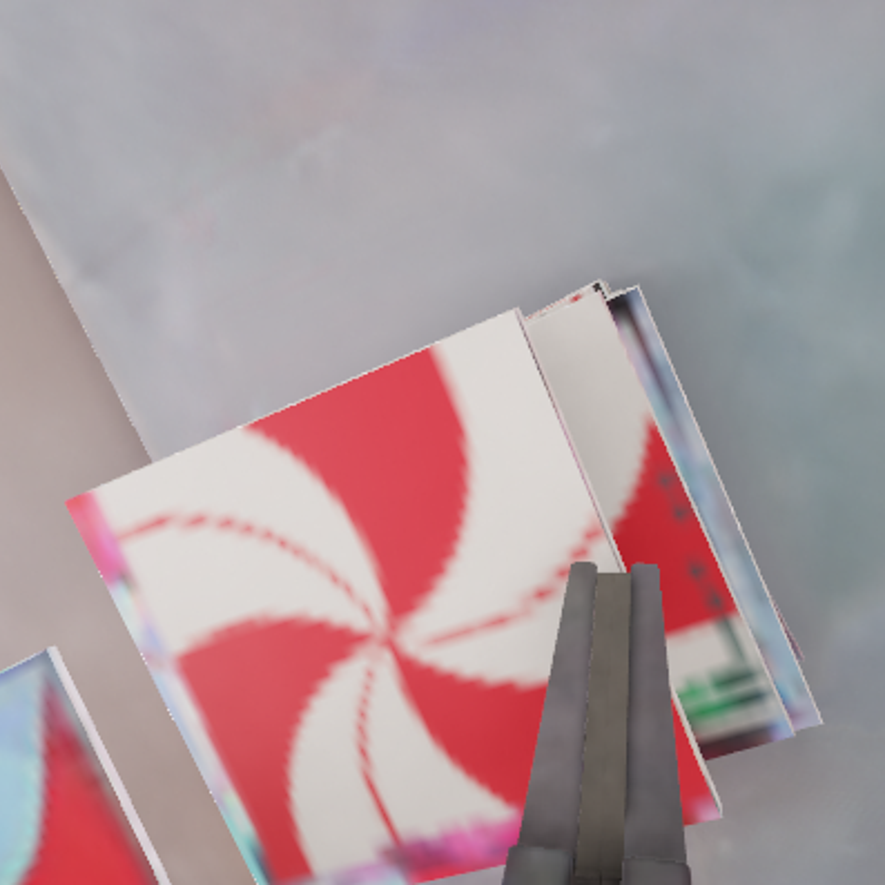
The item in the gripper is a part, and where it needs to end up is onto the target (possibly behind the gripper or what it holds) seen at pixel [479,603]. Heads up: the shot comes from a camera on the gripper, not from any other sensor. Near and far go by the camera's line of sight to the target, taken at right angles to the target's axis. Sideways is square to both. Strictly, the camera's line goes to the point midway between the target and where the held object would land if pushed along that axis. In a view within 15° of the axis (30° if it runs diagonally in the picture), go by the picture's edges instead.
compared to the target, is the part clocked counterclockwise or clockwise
clockwise

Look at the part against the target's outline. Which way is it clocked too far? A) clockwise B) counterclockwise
A

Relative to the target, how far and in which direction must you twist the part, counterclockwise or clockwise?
Twist it 2° counterclockwise.

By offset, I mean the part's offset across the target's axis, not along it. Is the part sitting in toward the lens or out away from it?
out

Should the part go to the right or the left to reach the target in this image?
The right

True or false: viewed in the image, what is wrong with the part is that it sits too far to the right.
False
